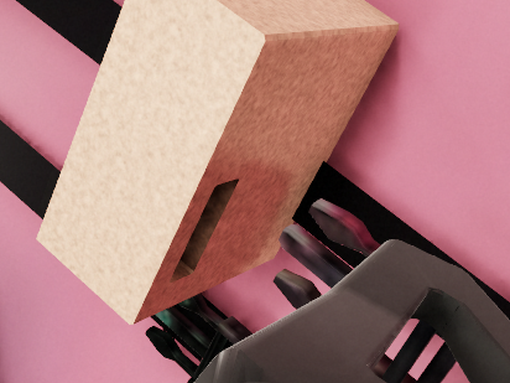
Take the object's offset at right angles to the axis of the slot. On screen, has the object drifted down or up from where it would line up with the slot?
Up
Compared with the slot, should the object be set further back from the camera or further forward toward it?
Further back
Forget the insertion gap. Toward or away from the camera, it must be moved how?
Away from the camera
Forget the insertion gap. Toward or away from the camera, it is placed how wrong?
Too much toward the camera
